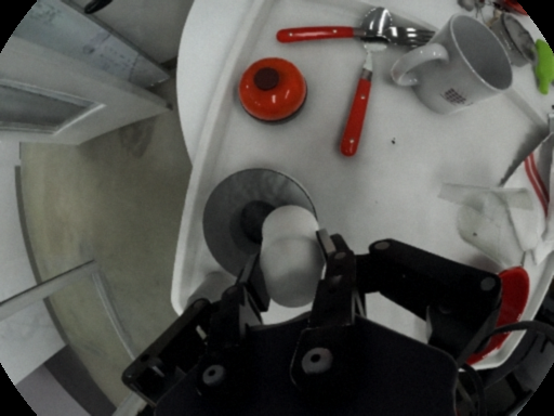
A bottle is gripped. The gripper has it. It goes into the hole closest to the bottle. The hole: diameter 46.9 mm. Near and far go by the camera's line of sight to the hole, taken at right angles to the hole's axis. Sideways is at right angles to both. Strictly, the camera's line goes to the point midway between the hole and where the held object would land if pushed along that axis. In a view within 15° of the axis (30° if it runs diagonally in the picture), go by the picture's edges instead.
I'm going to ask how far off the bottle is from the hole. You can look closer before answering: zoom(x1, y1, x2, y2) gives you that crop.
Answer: zoom(170, 120, 400, 350)
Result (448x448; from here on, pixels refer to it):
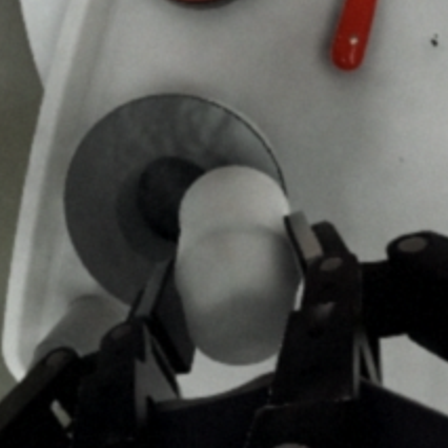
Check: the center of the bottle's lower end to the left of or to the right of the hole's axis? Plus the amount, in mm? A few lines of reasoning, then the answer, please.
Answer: Leading end at (234, 217), hole at (169, 213)
Gap along the axis ≈ 5.0 mm
Pushed straight in, it lands at (235, 214)
Its miss has a component of 57.3 px to the right
Scale that way ≈ 2.44 px/mm
Offset = 57.3 / 2.44 = 23.5 mm
So: right, 23.5 mm
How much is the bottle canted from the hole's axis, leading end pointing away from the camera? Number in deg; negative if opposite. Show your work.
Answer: Leading end at (234, 217)
50 mm back along its center line: (238, 290)
If it were straight, that would be at (222, 260)
The difference has a component of 19.6 px further from the camera
At about 3.26 px/mm, that's 19.6 / 3.26 = 6.0 mm
Its tail end leans asin(6.0 / 50) = 7° that way, so its leading end points nearer to the camera
So: -7
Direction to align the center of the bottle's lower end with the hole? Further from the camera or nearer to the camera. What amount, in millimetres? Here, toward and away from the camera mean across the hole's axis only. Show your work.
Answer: Leading end at (234, 217), hole at (169, 213)
Gap along the axis ≈ 5.0 mm
Pushed straight in, it lands at (235, 214)
Its miss has a component of 32.7 px nearer to the camera
Scale that way ≈ 2.35 px/mm
Offset = 32.7 / 2.35 = 13.9 mm
So: further, 13.9 mm
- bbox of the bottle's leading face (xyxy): [180, 165, 288, 264]
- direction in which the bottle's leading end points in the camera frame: [0.03, -0.33, 0.94]
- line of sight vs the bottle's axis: 25°
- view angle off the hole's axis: 18°
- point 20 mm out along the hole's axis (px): (157, 225)
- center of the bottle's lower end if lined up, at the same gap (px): (166, 216)
